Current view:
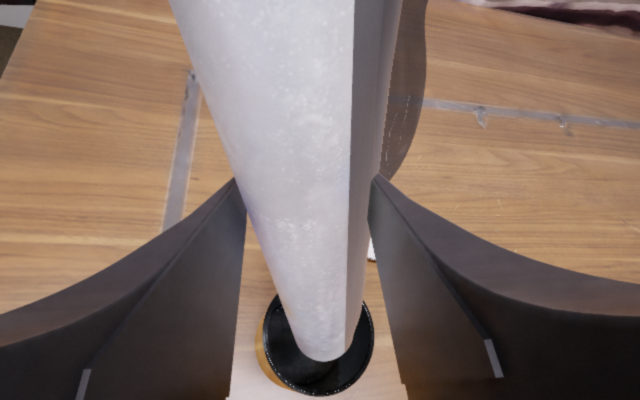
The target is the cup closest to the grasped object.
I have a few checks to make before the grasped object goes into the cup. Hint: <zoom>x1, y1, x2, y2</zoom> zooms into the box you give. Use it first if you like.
<zoom>160, 50, 510, 400</zoom>
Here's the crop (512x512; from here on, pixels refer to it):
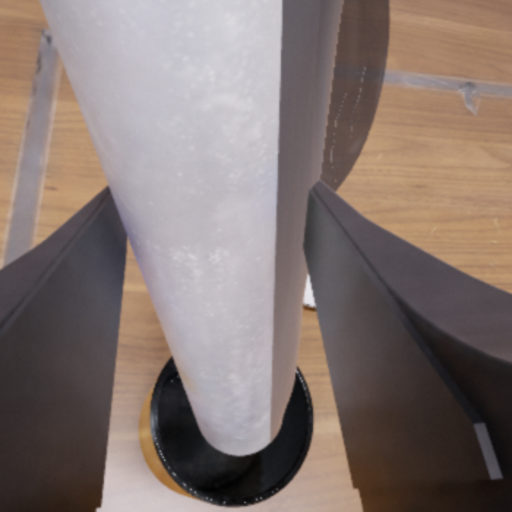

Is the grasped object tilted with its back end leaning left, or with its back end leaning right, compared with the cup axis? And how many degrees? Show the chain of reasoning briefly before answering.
Leading end at [239, 409]
50 mm back along its center line: [235, 376]
If it were straight, that would be at [265, 398]
The difference has a component of 28.0 px left
At about 2.18 px/mm, that's 28.0 / 2.18 = 12.8 mm
Its back end leans asin(12.8 / 50) = 15° that way, so its leading end points right
Final answer: 15° left

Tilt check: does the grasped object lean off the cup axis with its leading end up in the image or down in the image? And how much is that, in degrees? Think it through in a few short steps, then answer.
Leading end at [239, 409]
50 mm back along its center line: [235, 376]
If it were straight, that would be at [265, 398]
The difference has a component of 21.8 px up in the image
At about 2.33 px/mm, that's 21.8 / 2.33 = 9.4 mm
Its back end leans asin(9.4 / 50) = 11° that way, so its leading end points down in the image
Final answer: 11° down
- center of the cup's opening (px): [235, 411]
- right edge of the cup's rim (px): [309, 413]
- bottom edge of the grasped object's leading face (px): [239, 456]
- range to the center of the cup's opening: 30.3 cm

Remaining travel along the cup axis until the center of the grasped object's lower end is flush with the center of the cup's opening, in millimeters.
Hard to tell from nearly end-on: probably 0 to 22 mm. A side view would help.
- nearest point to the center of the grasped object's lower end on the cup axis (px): [239, 409]
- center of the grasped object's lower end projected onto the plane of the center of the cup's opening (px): [235, 411]
